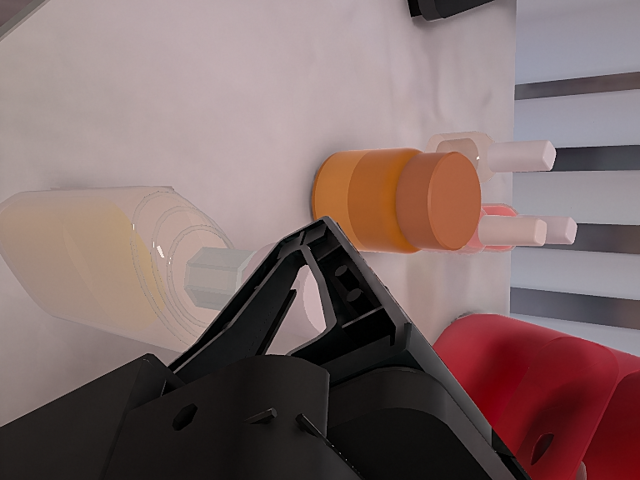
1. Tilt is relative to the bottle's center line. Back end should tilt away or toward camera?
away
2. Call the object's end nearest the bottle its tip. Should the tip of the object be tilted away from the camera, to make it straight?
No
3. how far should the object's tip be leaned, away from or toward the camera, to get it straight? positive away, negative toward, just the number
-10°
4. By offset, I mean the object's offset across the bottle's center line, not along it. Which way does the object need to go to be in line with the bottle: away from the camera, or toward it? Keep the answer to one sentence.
It needs to go toward the camera.
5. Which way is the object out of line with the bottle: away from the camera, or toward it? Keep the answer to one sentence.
It is out of line away from the camera.
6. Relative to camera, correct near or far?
Near
